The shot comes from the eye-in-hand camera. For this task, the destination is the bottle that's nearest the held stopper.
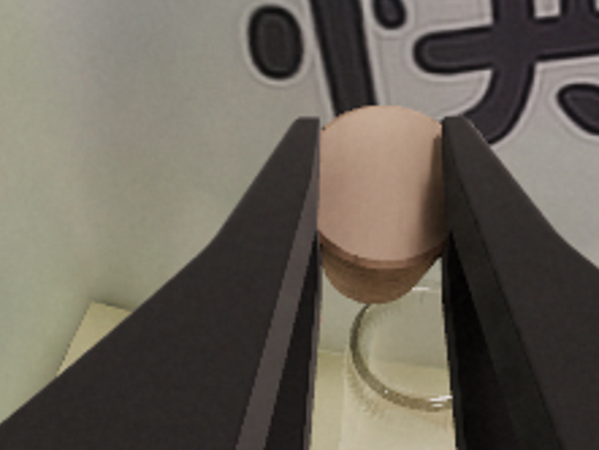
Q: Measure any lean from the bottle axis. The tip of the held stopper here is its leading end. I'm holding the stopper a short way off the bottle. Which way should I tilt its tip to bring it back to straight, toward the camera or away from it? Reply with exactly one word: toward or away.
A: toward
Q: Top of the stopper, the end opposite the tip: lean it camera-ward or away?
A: Away
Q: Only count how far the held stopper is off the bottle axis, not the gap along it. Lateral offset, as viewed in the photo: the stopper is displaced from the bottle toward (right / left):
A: Left
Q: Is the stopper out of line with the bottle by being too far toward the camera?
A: No
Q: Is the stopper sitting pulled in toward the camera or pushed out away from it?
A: Pushed out away from the camera, 3.3 mm.
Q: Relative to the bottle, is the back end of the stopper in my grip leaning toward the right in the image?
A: Yes
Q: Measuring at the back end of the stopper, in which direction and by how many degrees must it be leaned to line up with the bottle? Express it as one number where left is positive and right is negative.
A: +2.6°
